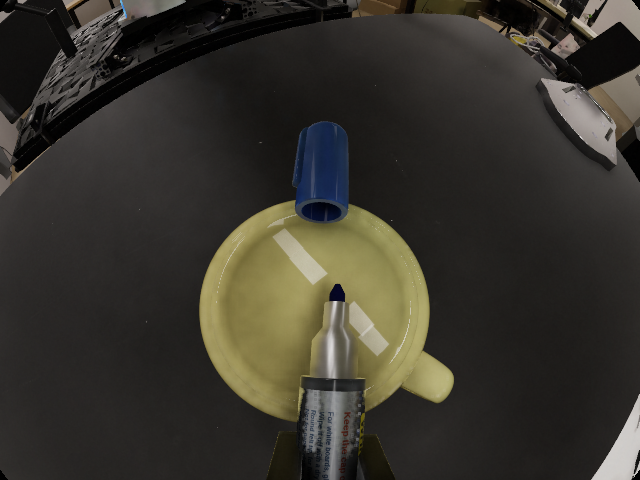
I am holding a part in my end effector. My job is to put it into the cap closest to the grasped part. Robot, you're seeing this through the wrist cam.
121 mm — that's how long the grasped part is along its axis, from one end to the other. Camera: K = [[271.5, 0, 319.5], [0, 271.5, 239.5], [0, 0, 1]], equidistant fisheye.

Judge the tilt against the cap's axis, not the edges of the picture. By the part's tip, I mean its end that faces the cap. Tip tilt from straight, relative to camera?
5° away from the camera.
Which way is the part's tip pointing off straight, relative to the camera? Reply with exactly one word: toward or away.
away
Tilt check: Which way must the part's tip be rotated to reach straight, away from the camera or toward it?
The tip must be rotated 5° toward the camera.
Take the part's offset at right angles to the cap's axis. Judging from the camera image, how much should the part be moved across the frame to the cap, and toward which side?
6.1 mm toward the left
